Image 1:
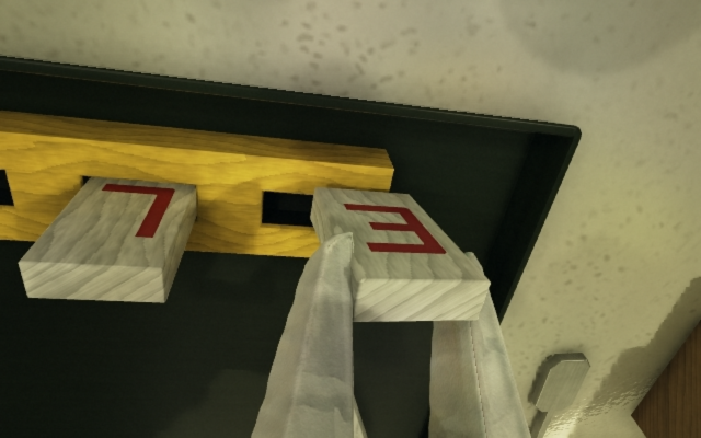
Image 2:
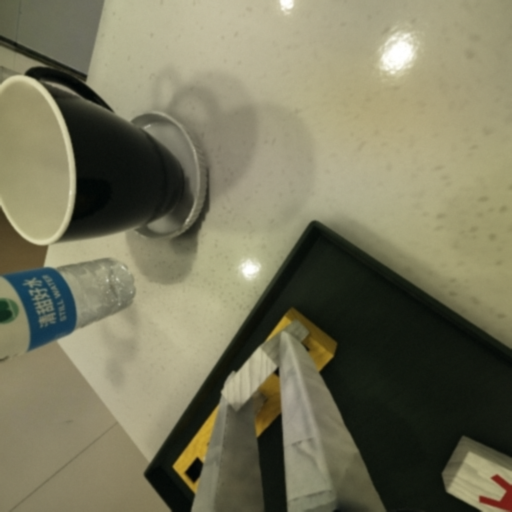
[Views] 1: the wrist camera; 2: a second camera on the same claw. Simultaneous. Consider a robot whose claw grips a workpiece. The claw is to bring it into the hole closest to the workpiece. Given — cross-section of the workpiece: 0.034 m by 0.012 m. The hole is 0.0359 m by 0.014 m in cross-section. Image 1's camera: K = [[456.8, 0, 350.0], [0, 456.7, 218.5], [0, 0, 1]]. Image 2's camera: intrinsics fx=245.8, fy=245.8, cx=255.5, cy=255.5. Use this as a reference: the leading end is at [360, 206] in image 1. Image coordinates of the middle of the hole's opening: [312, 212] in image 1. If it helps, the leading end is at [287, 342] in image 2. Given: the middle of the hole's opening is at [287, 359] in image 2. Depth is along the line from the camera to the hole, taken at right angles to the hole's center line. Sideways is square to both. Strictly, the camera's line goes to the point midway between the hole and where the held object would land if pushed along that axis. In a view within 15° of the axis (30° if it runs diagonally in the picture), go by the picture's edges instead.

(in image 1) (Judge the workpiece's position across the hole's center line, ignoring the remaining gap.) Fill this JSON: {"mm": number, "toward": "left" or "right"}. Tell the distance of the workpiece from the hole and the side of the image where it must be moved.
{"mm": 16.8, "toward": "left"}
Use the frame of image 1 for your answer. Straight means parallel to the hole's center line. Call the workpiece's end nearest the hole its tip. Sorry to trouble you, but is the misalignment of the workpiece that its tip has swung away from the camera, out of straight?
Yes
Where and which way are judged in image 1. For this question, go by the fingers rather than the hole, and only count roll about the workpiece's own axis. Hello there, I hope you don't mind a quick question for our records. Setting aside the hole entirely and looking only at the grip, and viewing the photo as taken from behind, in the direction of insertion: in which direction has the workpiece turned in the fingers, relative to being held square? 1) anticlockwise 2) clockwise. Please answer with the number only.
1
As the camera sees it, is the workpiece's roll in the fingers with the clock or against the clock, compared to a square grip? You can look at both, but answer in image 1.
against the clock
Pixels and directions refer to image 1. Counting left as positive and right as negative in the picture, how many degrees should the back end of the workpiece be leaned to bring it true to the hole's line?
9.0°
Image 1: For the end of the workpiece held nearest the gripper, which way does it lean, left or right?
right
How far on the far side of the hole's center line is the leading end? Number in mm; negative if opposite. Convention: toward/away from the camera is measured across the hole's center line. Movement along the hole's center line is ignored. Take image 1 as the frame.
-3.6
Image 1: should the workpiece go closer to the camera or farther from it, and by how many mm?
farther from the camera, 3.6 mm
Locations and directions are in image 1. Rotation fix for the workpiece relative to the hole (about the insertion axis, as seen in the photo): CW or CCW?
CCW
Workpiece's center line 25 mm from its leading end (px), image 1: [383, 240]
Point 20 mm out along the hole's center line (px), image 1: [315, 244]
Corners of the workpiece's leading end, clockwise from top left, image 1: [314, 186], [409, 193], [402, 224], [309, 219]
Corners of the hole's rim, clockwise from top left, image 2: [293, 335], [310, 350], [282, 382], [267, 368]
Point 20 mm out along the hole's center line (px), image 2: [277, 377]
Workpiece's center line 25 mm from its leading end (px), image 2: [272, 356]
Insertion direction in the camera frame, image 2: [0.43, -0.17, 0.88]
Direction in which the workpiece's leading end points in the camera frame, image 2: [0.45, 0.00, 0.89]
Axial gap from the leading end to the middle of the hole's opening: 6.3 mm
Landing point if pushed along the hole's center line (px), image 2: [290, 338]
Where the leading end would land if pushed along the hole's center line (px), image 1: [358, 197]
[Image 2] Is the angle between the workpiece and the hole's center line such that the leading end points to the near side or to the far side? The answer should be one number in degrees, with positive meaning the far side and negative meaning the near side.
8.3
